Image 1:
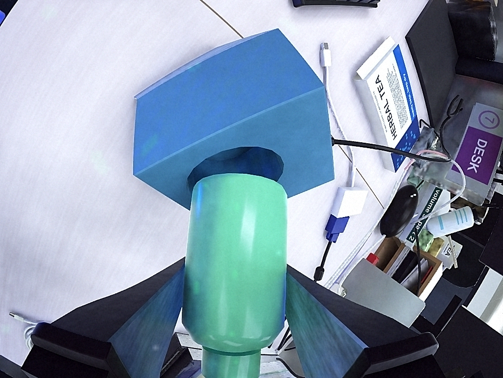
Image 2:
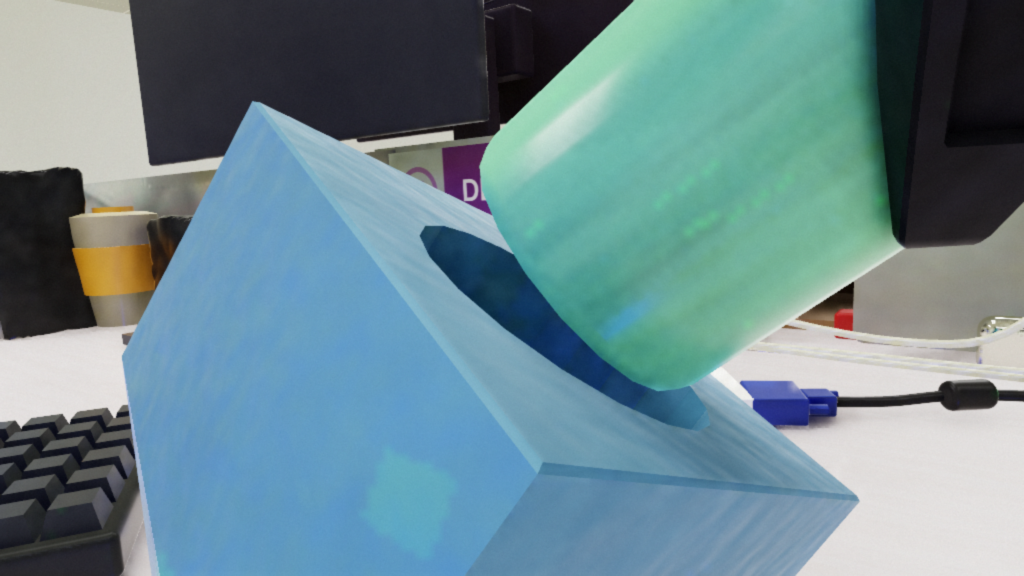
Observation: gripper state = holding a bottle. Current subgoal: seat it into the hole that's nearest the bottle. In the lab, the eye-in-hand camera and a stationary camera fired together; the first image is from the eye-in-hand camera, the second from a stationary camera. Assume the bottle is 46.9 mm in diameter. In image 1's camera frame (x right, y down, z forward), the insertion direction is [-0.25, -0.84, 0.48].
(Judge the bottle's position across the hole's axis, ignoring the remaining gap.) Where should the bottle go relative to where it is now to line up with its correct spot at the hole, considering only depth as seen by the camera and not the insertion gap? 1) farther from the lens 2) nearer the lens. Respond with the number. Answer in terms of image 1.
1

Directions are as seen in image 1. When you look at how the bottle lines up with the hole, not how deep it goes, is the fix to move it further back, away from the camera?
Yes

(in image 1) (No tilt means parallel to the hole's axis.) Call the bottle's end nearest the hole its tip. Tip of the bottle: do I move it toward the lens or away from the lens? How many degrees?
Away from the lens, 8°

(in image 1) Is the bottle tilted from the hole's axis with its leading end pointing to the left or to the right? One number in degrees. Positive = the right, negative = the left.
18

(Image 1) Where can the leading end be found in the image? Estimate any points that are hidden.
[240, 191]

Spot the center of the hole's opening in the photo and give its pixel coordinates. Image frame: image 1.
[236, 179]

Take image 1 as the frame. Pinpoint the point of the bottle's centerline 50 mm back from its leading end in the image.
[234, 292]

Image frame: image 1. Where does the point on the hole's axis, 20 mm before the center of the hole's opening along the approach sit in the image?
[245, 213]

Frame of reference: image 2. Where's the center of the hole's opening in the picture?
[566, 317]

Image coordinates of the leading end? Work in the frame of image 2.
[584, 265]

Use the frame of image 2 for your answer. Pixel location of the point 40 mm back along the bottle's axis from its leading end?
[816, 81]

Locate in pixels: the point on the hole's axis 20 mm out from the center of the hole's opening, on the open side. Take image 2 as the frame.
[639, 211]

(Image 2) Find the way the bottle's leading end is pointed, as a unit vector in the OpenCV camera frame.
[-0.71, 0.59, 0.38]

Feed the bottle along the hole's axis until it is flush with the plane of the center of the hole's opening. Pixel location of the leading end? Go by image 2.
[553, 310]

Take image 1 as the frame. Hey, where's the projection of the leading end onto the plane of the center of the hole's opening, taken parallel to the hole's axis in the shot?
[236, 177]
